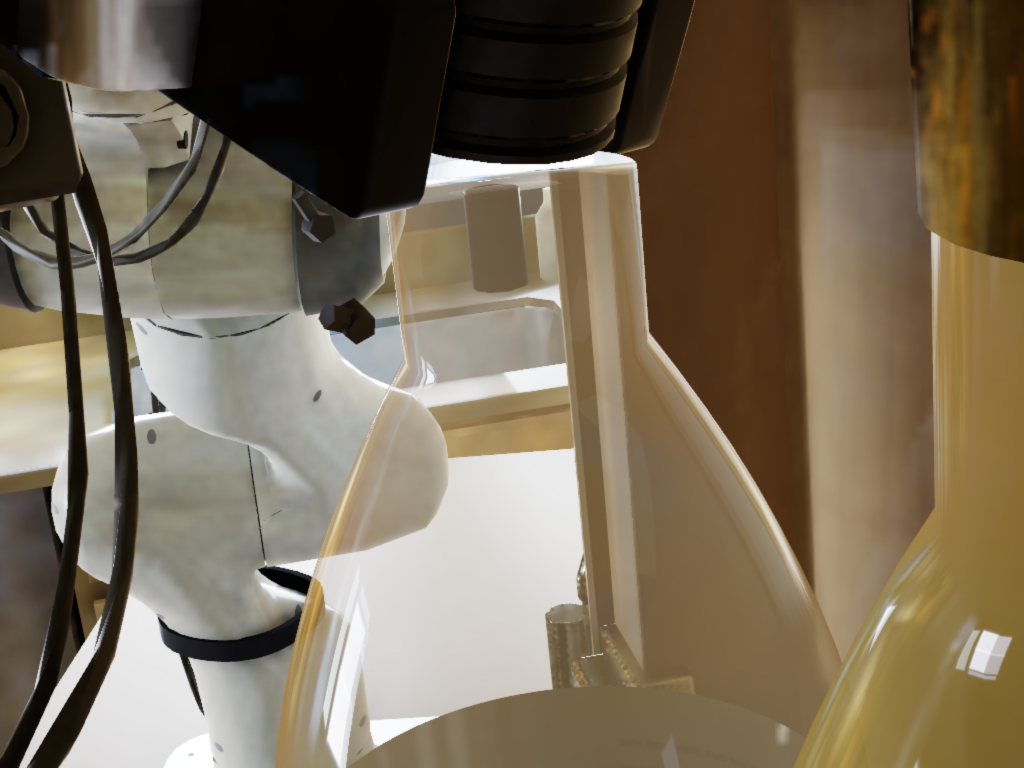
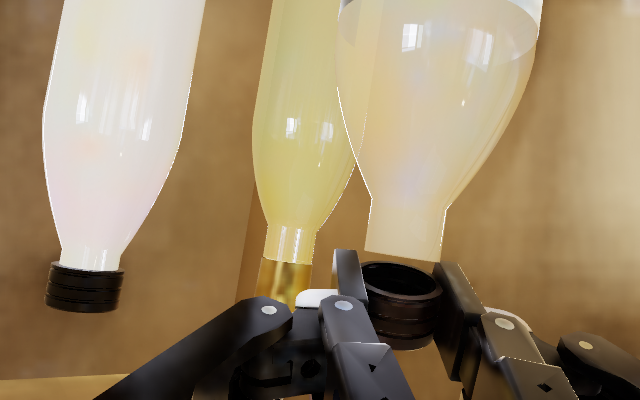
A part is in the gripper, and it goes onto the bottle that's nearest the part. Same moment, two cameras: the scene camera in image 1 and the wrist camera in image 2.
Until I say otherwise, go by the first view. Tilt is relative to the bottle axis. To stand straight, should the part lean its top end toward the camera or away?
away

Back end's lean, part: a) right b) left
a

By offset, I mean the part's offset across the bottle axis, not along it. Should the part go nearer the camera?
Yes

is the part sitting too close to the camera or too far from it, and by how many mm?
too far from the camera, 2.0 mm

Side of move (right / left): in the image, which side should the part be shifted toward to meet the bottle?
Right
